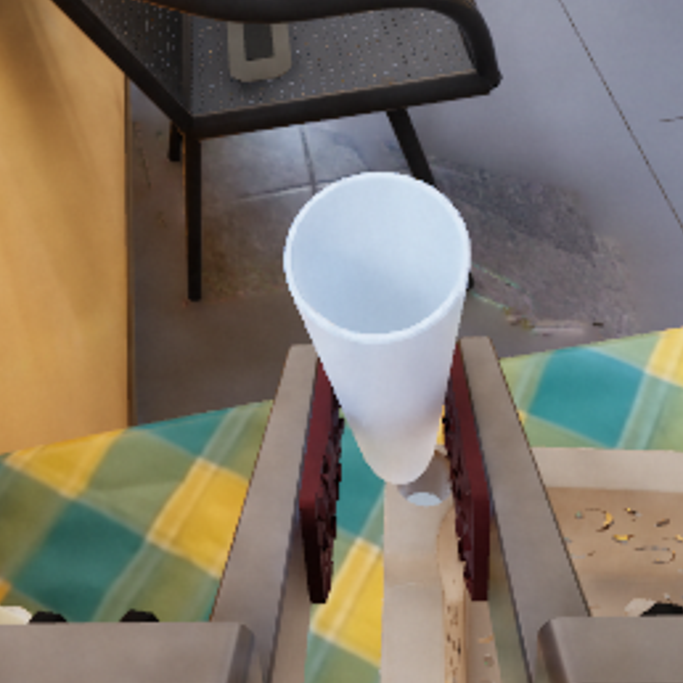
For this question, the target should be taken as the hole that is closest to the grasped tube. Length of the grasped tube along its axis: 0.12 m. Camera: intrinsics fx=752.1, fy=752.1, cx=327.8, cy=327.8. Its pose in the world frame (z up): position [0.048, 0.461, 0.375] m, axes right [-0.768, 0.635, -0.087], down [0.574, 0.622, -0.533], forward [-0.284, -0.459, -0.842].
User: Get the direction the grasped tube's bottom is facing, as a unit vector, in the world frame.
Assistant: [-0.17, -0.17, -0.97]
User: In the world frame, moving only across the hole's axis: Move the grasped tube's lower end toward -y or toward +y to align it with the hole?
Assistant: +y
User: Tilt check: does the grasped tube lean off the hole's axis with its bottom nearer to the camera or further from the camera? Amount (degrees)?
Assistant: Further, 14°
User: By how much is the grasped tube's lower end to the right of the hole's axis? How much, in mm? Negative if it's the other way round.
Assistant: -7
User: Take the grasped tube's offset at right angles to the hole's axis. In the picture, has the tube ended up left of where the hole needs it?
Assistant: Yes
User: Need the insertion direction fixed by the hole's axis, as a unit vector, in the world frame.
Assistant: [0.00, 0.00, -1.00]
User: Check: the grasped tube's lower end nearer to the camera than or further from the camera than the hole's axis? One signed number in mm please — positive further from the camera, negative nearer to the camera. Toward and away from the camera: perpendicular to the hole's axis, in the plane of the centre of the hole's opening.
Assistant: -1
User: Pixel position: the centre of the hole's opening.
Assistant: (424, 476)
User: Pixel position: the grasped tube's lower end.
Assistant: (398, 453)
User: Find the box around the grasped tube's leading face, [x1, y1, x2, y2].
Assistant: [368, 422, 429, 484]
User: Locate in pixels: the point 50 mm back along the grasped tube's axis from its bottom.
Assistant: (394, 409)
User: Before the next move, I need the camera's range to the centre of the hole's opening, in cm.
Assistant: 20.4 cm
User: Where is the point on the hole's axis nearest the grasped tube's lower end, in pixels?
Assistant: (426, 452)
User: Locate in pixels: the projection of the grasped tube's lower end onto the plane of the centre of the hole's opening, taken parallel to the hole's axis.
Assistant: (399, 477)
